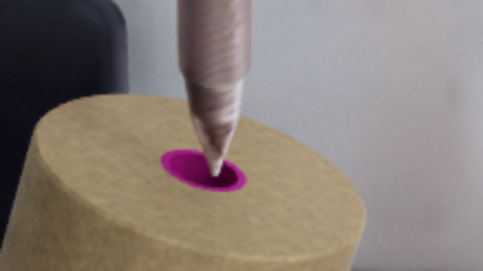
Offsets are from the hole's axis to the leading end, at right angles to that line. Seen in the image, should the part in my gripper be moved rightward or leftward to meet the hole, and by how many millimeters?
Leftward, 1.7 mm

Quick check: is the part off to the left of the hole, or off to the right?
It's off to the right.

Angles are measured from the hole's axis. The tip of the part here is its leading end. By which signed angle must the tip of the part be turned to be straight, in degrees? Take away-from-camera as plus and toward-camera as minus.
-21°

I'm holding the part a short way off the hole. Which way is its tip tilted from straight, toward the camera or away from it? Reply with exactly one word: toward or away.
away

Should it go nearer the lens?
No

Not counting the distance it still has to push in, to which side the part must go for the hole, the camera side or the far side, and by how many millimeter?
To the far side, 7.8 mm.

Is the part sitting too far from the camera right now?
No

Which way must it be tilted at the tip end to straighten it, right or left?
left

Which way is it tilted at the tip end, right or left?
right
